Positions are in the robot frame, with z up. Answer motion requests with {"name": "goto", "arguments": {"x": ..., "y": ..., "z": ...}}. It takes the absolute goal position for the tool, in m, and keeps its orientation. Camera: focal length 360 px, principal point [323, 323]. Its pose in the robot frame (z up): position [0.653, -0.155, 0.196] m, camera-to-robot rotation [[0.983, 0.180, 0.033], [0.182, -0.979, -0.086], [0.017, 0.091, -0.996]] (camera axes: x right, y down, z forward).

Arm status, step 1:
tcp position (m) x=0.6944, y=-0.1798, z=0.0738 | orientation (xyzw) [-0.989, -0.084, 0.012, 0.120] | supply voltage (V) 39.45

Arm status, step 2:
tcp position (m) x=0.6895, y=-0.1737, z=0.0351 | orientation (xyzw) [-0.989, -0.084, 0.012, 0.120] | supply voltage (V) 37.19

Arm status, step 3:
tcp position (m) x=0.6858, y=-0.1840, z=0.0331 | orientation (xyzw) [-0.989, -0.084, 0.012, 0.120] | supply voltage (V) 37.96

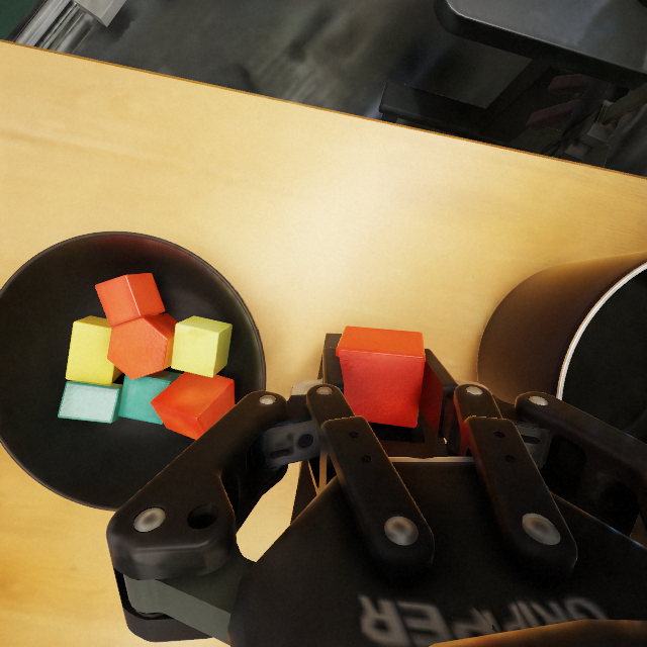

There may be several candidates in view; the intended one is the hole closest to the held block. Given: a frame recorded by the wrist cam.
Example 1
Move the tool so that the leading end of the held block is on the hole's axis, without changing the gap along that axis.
{"name": "goto", "arguments": {"x": 0.6858, "y": -0.1843, "z": 0.0338}}
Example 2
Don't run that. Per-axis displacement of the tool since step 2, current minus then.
x=-0.0037, y=-0.0103, z=-0.0020
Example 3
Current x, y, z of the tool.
x=0.6858, y=-0.1840, z=0.0331
